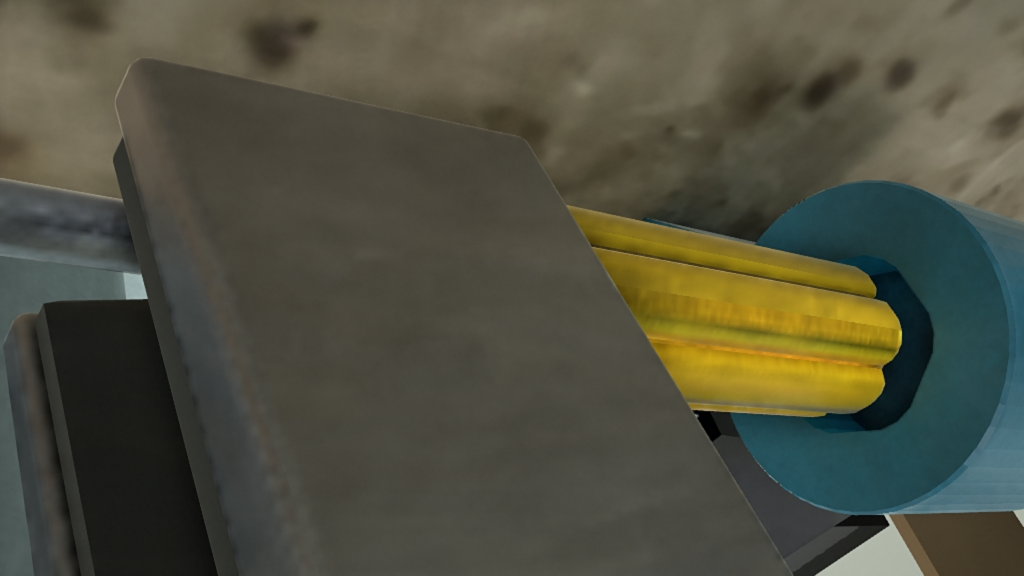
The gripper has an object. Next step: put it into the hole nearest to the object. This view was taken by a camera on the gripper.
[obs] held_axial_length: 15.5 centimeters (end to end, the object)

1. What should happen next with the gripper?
It's lined up and straight, so push it straight in.
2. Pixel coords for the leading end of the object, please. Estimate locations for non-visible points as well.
x=841, y=342
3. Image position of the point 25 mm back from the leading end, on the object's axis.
x=687, y=321
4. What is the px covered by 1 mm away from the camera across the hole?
7.8
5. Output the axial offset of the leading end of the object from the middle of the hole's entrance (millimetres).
0.9
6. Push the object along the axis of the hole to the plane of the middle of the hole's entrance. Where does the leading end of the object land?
x=846, y=343
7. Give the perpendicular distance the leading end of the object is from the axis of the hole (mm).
0.1
